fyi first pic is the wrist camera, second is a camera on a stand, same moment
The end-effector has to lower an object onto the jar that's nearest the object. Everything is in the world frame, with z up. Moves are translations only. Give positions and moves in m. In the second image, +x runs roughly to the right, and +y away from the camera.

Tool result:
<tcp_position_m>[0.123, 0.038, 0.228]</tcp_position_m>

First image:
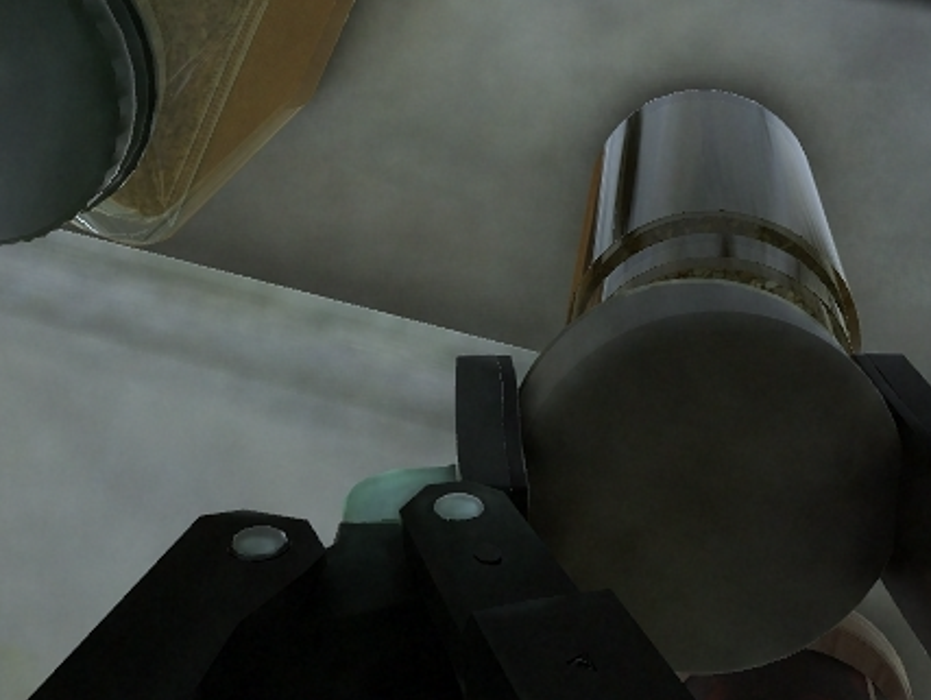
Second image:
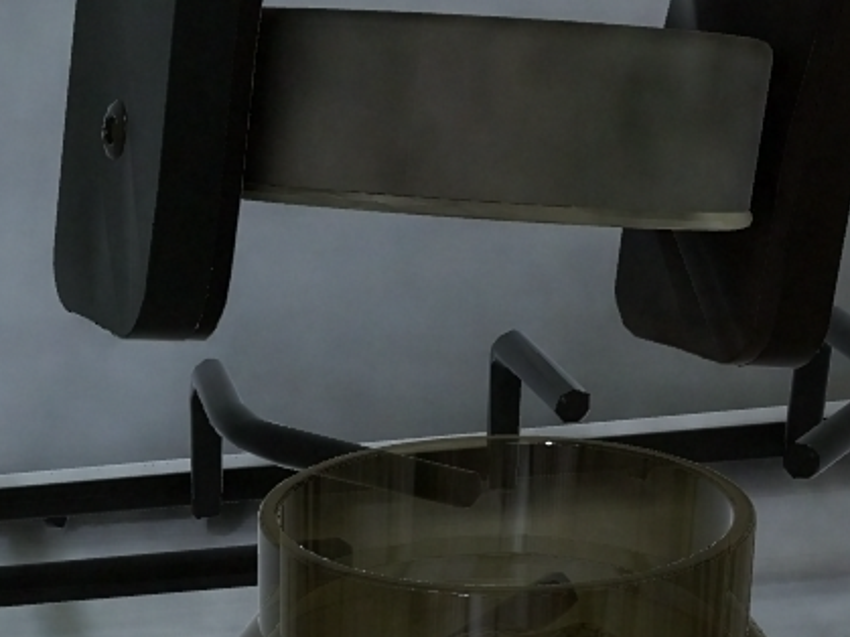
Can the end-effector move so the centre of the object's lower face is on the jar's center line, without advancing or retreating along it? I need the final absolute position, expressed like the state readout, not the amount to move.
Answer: [0.128, 0.037, 0.228]
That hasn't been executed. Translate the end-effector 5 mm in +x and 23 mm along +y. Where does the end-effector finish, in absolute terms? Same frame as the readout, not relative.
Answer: [0.128, 0.061, 0.228]
